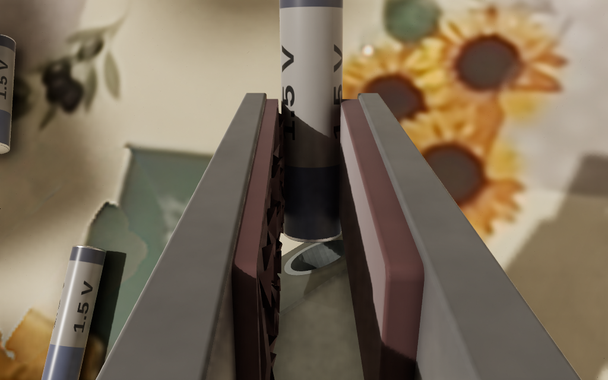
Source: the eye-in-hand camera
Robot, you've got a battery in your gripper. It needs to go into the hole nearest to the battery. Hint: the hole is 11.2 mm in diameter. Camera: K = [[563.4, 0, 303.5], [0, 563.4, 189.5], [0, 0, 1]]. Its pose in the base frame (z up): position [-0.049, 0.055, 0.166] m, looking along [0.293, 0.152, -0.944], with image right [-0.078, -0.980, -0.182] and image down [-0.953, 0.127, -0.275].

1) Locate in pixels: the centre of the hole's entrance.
(319, 255)
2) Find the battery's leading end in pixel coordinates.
(312, 240)
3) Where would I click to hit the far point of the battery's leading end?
(309, 231)
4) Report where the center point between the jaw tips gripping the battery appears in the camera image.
(311, 152)
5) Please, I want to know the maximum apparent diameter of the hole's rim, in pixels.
63
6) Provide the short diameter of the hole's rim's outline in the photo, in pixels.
22
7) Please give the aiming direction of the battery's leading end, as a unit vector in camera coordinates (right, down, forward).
[0.01, 0.97, 0.24]
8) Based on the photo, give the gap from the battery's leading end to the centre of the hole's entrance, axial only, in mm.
3
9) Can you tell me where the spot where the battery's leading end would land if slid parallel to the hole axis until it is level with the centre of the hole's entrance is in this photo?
(318, 256)
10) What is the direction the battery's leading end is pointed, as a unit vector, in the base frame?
[-0.85, 0.15, -0.50]
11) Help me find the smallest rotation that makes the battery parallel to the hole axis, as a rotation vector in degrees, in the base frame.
[-11, -3, 18]
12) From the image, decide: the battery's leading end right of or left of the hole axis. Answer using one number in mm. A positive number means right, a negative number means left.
0
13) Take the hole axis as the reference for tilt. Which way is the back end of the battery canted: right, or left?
It's canted right.
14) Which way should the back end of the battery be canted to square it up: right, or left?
It should be canted left.
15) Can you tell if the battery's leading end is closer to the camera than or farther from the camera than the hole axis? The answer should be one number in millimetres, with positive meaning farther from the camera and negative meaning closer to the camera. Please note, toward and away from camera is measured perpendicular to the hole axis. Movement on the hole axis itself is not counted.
0
